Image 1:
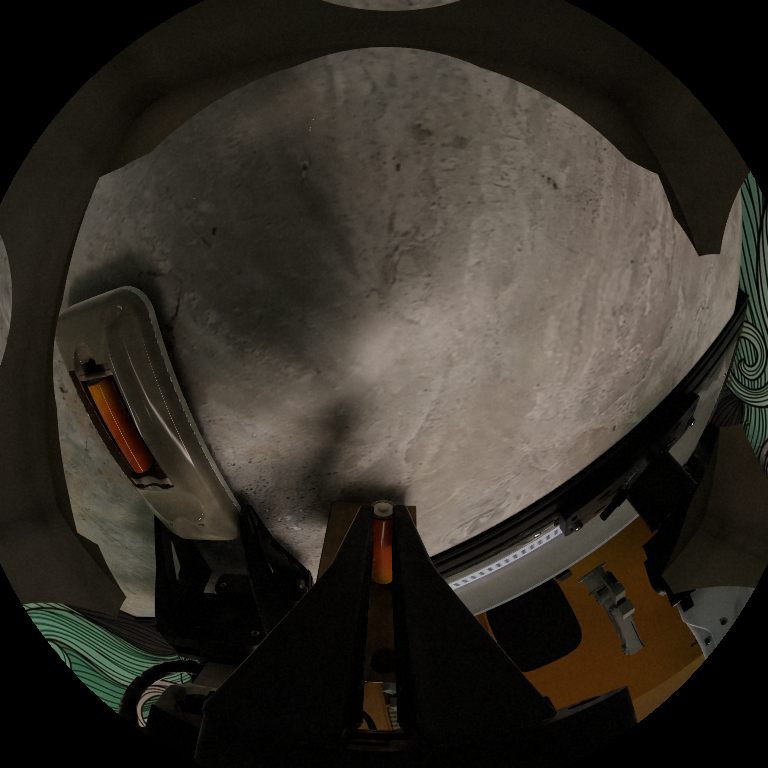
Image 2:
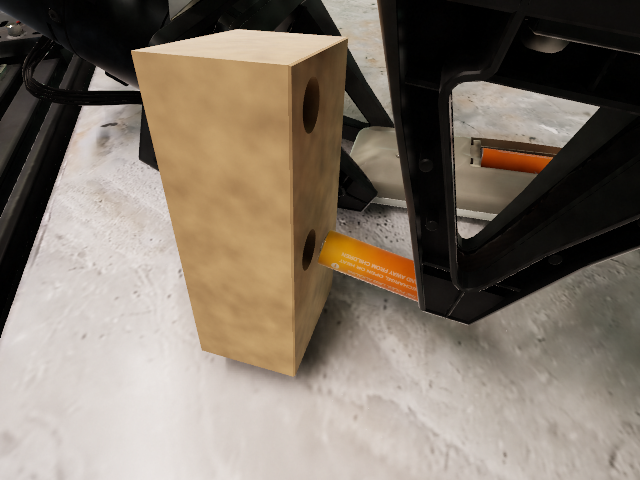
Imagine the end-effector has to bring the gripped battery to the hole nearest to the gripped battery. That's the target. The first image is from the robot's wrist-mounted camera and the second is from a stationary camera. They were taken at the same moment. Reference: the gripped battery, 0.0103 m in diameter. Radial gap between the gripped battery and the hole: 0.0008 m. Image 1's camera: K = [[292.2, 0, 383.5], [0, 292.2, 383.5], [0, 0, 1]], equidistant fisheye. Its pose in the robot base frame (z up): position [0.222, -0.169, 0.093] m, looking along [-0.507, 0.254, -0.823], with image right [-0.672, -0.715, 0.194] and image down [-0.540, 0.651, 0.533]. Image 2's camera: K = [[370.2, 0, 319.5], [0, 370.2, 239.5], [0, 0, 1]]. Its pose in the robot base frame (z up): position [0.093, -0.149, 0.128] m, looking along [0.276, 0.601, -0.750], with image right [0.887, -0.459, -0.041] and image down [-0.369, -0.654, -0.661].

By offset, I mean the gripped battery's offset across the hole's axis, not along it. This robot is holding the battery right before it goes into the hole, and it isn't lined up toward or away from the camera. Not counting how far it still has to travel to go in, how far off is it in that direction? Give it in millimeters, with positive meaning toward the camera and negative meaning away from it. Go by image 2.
-2.1 mm
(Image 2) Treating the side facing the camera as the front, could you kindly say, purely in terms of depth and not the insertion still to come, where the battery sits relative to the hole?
Behind it
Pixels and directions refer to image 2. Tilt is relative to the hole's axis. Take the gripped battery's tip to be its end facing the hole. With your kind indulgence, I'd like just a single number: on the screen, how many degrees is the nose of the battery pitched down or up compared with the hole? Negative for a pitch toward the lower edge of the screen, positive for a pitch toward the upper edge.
+9°
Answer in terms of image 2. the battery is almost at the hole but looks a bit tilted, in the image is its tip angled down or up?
its tip is angled up.
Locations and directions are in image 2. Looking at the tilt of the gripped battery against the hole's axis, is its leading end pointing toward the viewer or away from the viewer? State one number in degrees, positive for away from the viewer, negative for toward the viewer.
-9
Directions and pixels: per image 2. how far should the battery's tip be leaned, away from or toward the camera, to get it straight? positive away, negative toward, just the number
+9°
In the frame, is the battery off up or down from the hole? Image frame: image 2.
up
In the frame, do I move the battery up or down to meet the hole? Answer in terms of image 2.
down
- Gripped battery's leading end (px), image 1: (383, 575)
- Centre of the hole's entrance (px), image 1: (389, 577)
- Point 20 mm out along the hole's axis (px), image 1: (390, 561)
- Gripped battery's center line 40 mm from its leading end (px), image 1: (383, 515)
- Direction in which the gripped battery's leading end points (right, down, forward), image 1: [0.00, 0.94, 0.34]
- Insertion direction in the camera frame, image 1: [-0.01, 0.84, 0.54]
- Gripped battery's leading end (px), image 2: (322, 245)
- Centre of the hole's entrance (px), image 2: (309, 249)
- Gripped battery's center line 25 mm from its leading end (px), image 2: (405, 277)
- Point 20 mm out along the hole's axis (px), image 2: (380, 264)
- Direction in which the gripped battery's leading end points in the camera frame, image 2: [-0.93, -0.35, 0.07]
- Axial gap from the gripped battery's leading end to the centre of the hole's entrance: 2.9 mm
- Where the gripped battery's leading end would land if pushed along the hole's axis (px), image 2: (312, 243)
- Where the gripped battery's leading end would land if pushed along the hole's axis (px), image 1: (383, 577)
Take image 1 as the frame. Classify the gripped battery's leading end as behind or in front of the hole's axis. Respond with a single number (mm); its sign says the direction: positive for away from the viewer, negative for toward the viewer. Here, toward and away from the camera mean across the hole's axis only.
-0.3
